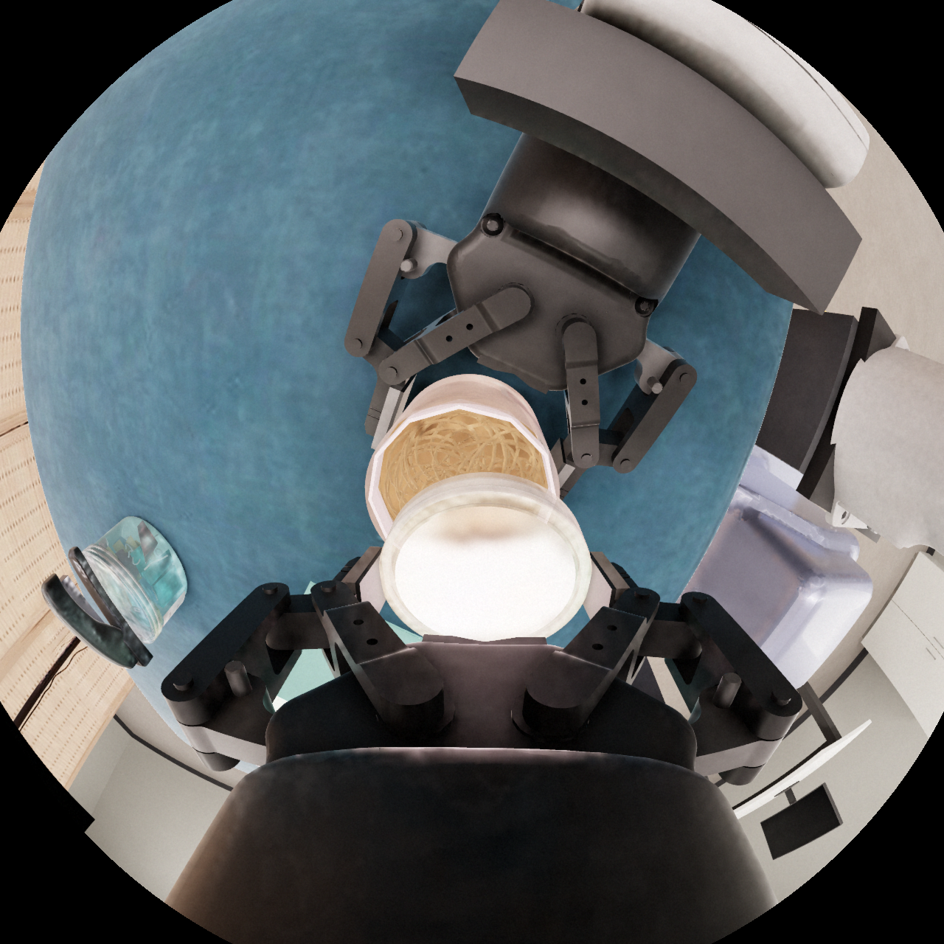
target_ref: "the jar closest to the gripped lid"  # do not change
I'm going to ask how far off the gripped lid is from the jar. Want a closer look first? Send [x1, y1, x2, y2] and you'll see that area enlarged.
[350, 290, 810, 750]
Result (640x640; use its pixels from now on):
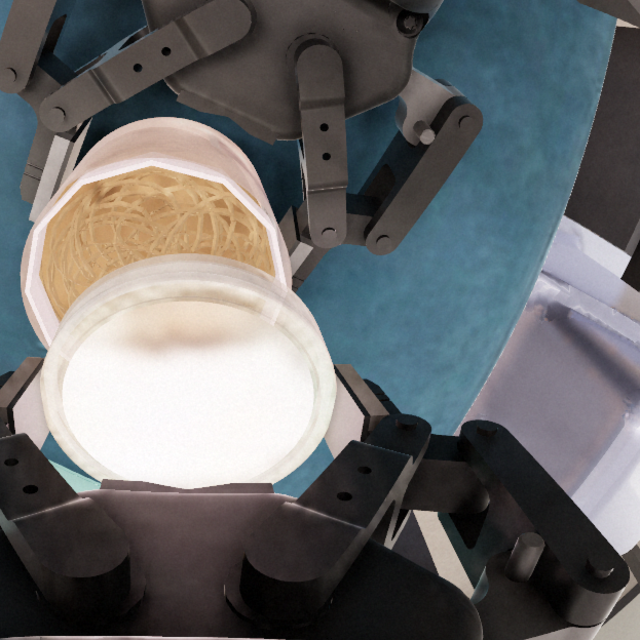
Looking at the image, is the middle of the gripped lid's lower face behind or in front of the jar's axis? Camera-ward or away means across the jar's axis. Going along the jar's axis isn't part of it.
behind
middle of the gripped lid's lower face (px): (188, 381)
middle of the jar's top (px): (150, 292)
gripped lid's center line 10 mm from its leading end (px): (187, 402)
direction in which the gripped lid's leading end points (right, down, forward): [0.04, -0.40, 0.92]
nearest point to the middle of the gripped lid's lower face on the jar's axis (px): (149, 302)
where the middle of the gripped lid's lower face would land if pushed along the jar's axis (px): (187, 368)
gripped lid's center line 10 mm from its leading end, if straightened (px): (188, 402)
